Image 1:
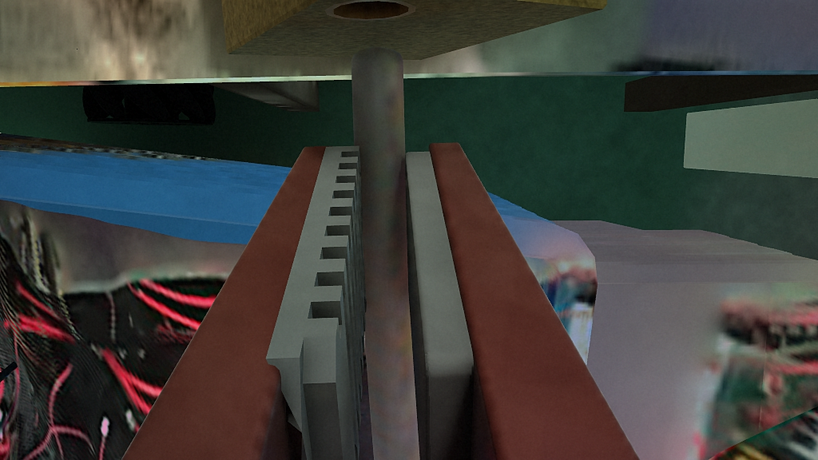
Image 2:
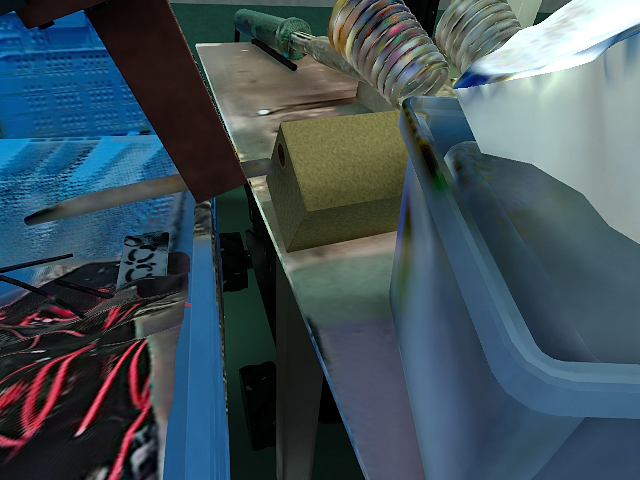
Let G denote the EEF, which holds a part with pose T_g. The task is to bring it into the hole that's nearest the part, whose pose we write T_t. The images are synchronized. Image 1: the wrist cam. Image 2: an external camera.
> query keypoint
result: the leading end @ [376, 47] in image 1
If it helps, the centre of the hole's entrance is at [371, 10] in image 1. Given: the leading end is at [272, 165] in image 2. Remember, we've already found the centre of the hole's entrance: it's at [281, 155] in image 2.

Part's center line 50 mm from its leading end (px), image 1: [396, 419]
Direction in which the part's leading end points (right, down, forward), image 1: [-0.05, -0.97, -0.23]
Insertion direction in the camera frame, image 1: [-0.06, -0.99, -0.14]
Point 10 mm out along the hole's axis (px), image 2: [255, 158]
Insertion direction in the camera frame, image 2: [0.93, -0.18, 0.32]
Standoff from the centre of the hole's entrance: 3.4 mm
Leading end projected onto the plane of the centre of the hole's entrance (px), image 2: [281, 163]
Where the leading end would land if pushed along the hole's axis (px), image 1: [374, 17]

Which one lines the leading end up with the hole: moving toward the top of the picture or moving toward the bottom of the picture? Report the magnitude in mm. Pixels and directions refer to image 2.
Up, 3.3 mm

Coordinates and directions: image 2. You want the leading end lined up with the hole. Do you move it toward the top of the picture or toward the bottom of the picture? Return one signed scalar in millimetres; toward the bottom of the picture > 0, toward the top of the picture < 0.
-3.3

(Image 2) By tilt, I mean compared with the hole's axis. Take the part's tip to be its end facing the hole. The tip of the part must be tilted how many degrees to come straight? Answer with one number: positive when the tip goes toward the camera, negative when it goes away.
-3°

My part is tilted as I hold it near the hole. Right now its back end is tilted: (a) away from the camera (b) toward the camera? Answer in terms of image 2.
a

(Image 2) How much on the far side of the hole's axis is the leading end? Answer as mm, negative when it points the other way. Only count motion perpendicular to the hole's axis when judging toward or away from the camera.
1.6

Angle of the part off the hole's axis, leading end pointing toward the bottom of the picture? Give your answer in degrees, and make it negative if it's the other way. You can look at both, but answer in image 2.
-4

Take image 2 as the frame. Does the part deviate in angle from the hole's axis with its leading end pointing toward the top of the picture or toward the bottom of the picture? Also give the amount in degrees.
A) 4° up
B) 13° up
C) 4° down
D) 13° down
A

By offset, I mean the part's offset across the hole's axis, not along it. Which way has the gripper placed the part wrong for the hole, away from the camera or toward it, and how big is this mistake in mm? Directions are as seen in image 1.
Away from the camera, 3.6 mm.
